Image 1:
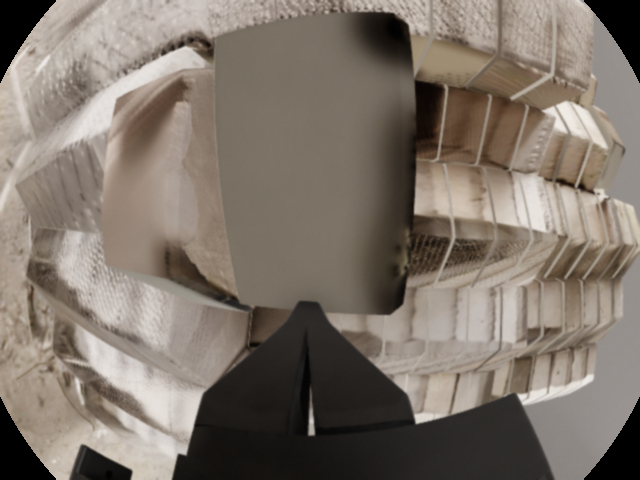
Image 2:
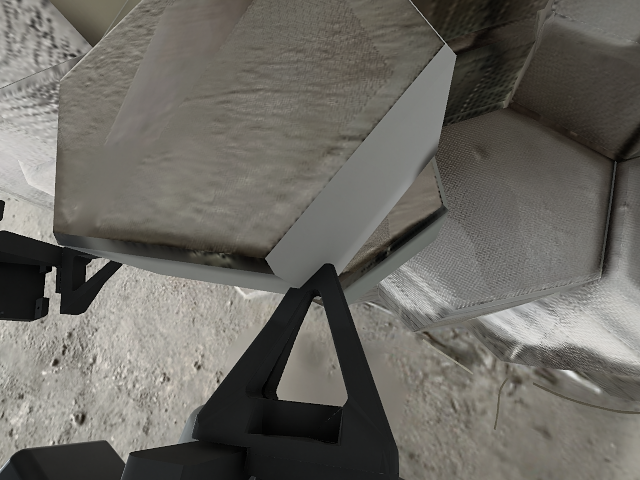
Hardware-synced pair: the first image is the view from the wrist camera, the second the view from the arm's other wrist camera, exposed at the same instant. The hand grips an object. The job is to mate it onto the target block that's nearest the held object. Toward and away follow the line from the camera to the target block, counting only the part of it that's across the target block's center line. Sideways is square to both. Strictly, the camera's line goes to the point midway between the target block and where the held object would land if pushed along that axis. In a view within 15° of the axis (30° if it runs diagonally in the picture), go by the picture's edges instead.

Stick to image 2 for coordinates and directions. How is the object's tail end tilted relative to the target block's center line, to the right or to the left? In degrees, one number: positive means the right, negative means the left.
-1
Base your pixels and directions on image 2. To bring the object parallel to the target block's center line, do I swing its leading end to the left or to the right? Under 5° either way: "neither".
neither
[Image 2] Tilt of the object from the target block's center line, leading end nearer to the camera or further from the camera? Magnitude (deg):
nearer, 1°
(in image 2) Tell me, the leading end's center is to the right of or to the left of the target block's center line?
left
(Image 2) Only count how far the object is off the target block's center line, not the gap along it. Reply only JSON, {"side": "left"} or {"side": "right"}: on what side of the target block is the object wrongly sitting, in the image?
{"side": "left"}
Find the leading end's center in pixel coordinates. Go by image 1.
(288, 161)
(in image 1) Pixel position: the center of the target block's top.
(254, 185)
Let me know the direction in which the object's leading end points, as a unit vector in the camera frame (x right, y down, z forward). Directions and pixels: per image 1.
[-0.99, -0.02, 0.16]
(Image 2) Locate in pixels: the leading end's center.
(269, 153)
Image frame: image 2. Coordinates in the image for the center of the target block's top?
(308, 166)
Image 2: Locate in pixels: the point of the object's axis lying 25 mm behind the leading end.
(254, 130)
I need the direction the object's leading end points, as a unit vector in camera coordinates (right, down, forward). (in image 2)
[0.24, 0.33, 0.91]
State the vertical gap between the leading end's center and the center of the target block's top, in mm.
33.2 mm
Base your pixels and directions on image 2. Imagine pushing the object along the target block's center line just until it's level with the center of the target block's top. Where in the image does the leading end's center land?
(284, 177)
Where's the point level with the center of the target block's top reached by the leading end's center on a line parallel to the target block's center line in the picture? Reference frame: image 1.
(248, 163)
